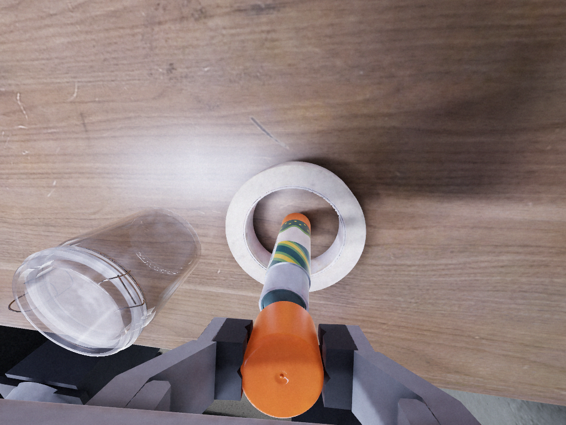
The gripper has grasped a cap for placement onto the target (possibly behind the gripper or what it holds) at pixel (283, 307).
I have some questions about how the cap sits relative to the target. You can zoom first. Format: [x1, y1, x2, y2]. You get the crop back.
[190, 230, 380, 420]
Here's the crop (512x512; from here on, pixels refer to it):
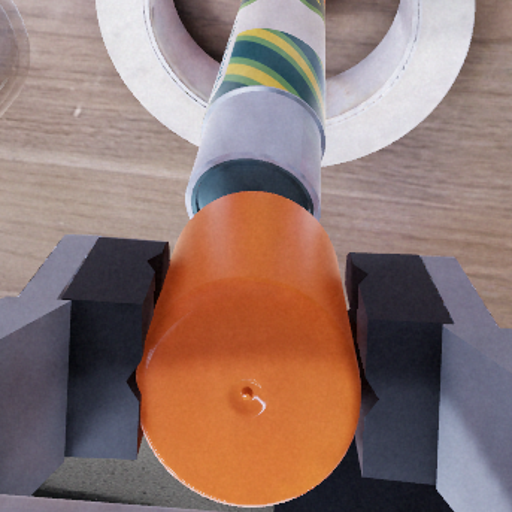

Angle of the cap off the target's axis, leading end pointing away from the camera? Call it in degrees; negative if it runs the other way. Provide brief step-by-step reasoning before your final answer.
If it were straight, the cap would be seen about 51° from end-on
It's seen about 30° from end-on
Its back end leans 51 - 30 = 21° toward the camera, so its leading end points away from the camera
So: 21

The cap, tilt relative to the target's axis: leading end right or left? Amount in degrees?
2° left
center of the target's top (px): [251, 209]
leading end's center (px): [254, 274]
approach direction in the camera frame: [0.12, -0.34, 0.93]
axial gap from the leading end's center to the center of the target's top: 12.3 mm
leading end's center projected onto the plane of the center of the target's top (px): [262, 213]
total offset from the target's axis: 2.1 mm
